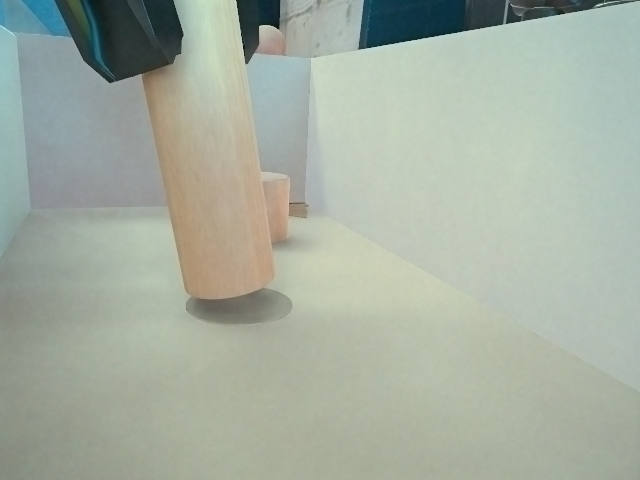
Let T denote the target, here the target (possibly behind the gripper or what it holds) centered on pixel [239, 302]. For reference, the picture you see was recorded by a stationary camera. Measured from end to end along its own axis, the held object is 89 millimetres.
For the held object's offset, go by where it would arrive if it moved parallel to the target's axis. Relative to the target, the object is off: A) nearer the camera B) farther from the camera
B
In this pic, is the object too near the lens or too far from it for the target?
Too far
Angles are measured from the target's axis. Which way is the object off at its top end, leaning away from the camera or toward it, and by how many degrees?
Toward the camera, 2°
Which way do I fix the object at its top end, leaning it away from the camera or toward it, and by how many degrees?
Away from the camera, 2°
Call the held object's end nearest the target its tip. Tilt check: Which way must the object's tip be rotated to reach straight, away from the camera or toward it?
The tip must be rotated 2° toward the camera.
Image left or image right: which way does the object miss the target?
Image left
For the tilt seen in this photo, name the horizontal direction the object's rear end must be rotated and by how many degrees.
Right, 10°
